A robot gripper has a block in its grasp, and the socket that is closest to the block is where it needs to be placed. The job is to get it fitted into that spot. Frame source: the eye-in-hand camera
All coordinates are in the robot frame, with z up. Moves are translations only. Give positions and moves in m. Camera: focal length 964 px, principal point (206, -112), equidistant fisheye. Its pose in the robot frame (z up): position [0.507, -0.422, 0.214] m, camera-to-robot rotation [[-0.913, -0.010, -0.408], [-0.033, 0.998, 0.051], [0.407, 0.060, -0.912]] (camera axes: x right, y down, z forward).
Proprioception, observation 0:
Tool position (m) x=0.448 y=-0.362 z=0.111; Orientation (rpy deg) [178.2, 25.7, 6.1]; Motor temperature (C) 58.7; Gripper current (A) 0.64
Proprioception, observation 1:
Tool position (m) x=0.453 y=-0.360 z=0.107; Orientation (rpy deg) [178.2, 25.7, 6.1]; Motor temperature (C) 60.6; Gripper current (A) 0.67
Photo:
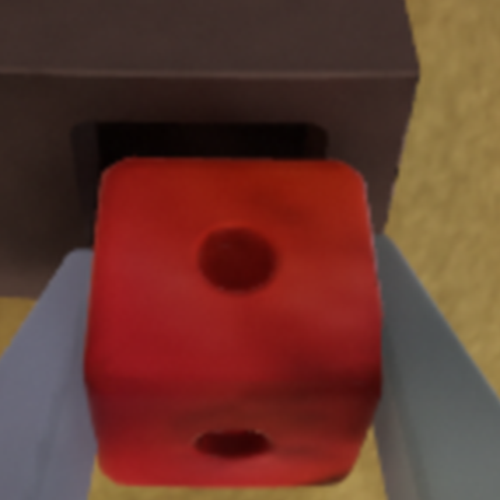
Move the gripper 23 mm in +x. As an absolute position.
x=0.476 y=-0.360 z=0.107

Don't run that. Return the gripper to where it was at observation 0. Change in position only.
x=-0.005 y=-0.002 z=0.004

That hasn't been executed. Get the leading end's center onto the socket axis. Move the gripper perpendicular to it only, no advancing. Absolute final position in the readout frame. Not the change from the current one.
x=0.457 y=-0.360 z=0.105
